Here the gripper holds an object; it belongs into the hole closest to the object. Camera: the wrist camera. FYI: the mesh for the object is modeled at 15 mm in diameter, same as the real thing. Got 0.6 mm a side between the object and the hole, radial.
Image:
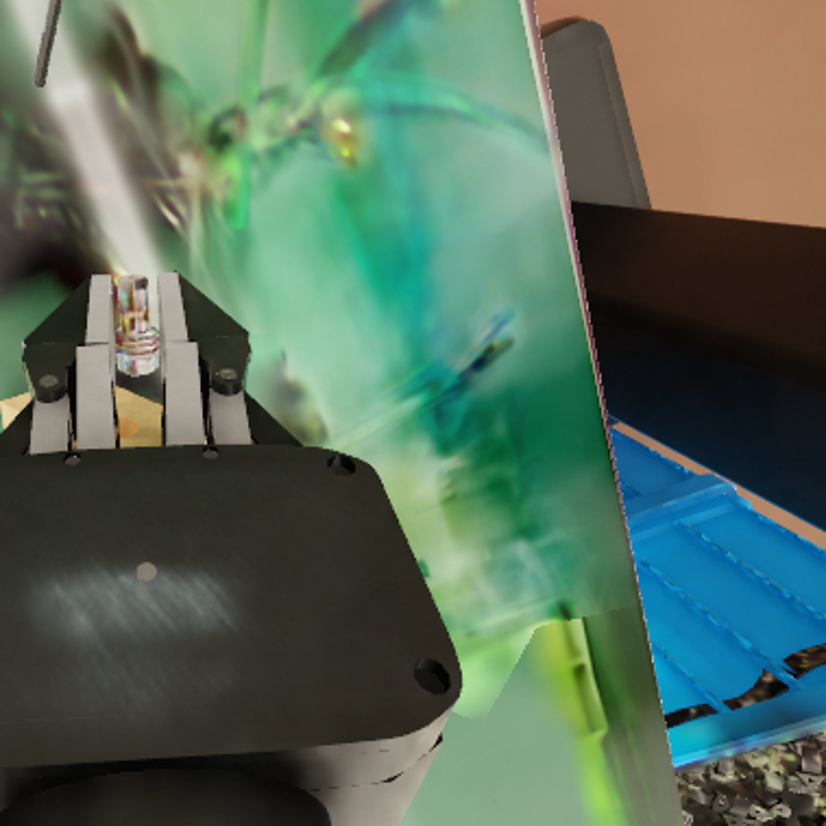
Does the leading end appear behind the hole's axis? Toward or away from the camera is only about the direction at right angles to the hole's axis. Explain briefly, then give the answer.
Leading end at (138, 369), hole at (116, 428)
Gap along the axis ≈ 24.7 mm
Pushed straight in, it lands at (142, 438)
Its miss has a component of 11.5 px toward the viewer
Scale that way ≈ 1.3 px/mm
Offset = 11.5 / 1.3 = 8.8 mm
Answer: no
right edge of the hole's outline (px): (139, 426)
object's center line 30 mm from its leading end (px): (133, 280)
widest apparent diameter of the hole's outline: 46 px
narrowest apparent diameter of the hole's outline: 20 px
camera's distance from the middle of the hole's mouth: 21.6 cm
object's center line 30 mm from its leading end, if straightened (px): (132, 280)
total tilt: 0°
